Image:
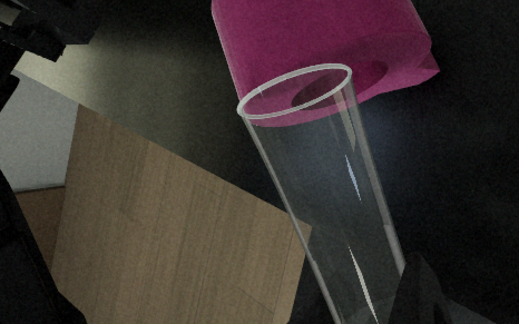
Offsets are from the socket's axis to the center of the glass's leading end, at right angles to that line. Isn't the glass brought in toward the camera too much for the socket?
Yes
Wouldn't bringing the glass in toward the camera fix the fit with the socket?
No
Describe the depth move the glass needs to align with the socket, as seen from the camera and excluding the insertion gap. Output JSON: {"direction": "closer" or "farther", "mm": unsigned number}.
{"direction": "farther", "mm": 30}
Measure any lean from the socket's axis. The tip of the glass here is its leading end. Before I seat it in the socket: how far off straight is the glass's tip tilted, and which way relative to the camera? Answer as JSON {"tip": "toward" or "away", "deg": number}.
{"tip": "toward", "deg": 3}
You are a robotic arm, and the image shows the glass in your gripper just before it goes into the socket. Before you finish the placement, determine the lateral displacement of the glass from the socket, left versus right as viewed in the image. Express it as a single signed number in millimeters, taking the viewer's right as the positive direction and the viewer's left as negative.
-19 mm
